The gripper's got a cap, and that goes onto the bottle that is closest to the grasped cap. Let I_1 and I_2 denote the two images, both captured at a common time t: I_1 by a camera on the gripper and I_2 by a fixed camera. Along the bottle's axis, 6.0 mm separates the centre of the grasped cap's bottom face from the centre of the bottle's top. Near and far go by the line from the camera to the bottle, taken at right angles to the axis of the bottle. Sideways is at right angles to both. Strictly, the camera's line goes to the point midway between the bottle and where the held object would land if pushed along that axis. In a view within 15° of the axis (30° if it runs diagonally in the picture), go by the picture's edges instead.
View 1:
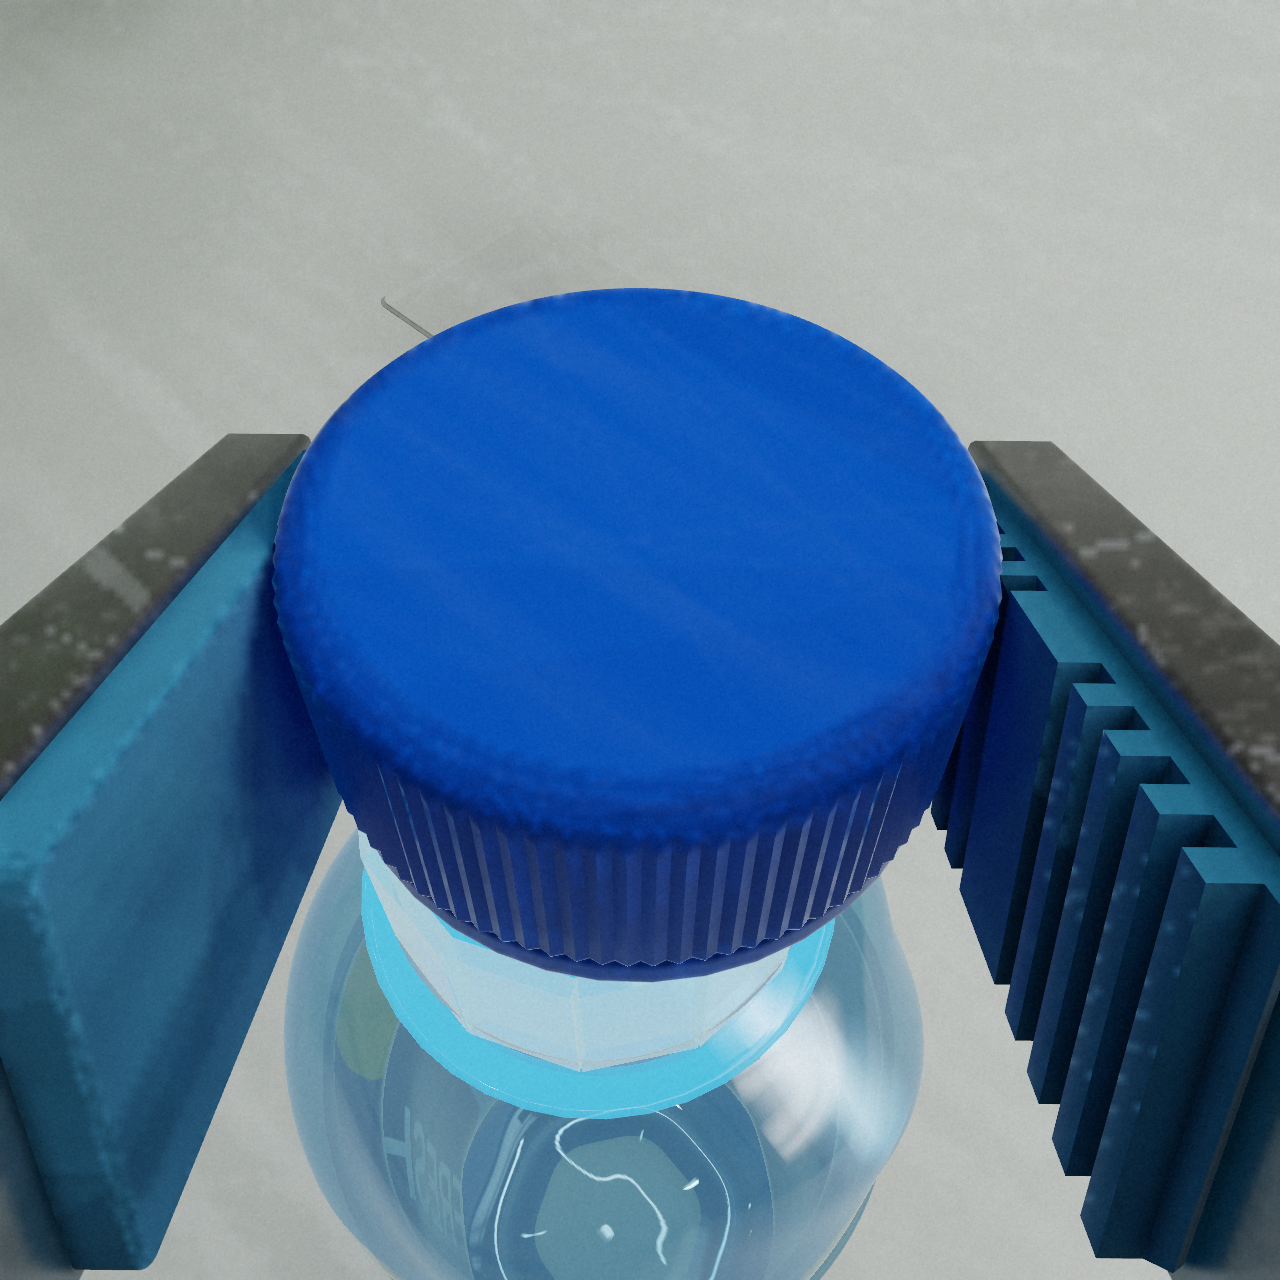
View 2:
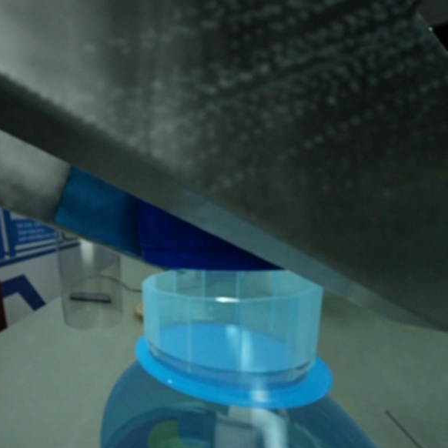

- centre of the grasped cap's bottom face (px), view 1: (637, 702)
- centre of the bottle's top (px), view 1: (594, 757)
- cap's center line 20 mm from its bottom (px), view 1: (637, 504)
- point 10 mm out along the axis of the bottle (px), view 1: (590, 682)
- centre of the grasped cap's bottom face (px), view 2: (233, 256)
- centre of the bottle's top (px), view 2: (218, 280)
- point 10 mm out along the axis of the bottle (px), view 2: (219, 239)
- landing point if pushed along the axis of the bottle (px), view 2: (232, 281)
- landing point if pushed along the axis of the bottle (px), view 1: (636, 746)

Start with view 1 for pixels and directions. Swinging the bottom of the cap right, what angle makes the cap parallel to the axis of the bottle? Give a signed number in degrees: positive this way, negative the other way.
0

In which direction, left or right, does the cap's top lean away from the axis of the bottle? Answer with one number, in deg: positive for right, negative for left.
0

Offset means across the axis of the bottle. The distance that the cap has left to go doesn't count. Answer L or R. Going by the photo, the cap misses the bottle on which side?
R

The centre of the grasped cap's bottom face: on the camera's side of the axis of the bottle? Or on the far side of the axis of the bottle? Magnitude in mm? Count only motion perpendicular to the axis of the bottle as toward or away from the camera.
far side, 0.8 mm

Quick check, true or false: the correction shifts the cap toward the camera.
True

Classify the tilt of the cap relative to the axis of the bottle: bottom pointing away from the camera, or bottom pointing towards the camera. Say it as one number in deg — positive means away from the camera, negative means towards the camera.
-1

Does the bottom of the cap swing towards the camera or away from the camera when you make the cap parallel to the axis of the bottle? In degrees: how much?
away, 1°

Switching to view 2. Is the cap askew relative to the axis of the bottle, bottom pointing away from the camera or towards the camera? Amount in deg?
towards, 1°

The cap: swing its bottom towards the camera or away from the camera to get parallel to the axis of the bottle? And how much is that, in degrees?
away, 1°
